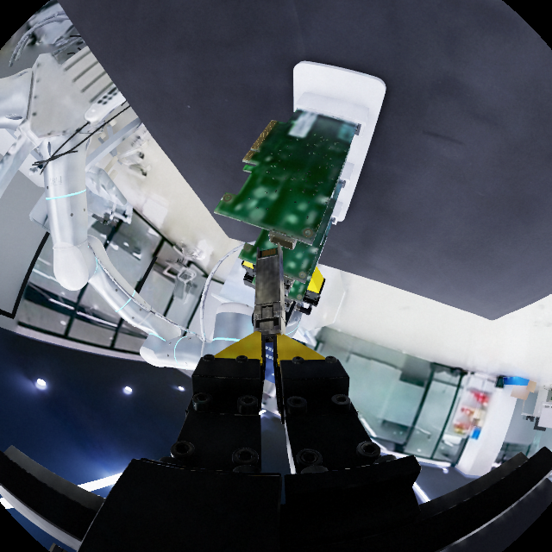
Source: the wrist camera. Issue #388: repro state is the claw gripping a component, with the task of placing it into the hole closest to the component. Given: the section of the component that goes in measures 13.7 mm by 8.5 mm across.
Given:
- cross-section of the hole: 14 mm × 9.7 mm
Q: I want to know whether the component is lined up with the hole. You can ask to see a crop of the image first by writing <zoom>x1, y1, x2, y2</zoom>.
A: <zoom>210, 190, 330, 310</zoom>
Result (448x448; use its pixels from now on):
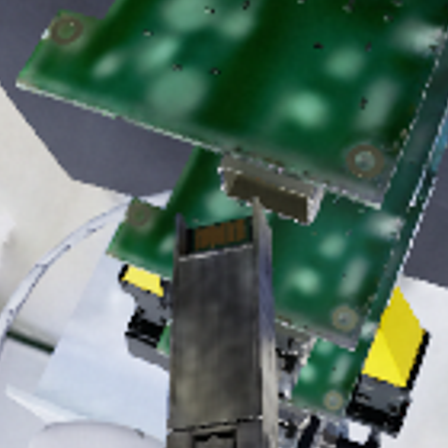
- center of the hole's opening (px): (265, 196)
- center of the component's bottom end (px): (223, 218)
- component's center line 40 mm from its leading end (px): (223, 441)
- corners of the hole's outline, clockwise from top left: (222, 167), (307, 197), (307, 223), (227, 195)
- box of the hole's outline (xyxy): [222, 167, 307, 223]
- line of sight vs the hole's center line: 67°
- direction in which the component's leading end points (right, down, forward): [-0.01, -0.81, 0.58]
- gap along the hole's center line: 4 mm
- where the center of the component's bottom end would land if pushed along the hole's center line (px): (234, 195)
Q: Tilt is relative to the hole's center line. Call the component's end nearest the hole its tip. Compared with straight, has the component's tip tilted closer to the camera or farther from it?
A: Farther from the camera.
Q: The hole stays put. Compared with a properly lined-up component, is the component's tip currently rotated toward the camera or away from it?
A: The tip is rotated 24° away from the camera.
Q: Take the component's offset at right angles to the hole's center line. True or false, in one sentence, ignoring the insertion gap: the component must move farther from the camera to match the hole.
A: False, it must not move farther from the camera.
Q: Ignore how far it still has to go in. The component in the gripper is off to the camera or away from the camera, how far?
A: Away from the camera, 5 mm.
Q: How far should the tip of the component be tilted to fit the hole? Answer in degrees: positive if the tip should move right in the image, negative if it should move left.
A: +19°
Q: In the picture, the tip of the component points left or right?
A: left
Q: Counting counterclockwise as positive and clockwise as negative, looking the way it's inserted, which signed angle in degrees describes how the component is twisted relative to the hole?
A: 15°
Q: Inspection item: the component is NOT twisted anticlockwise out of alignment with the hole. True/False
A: False
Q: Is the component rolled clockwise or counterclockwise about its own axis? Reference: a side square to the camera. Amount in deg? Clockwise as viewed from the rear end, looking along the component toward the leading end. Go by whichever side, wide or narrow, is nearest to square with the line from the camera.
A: counterclockwise, 17°
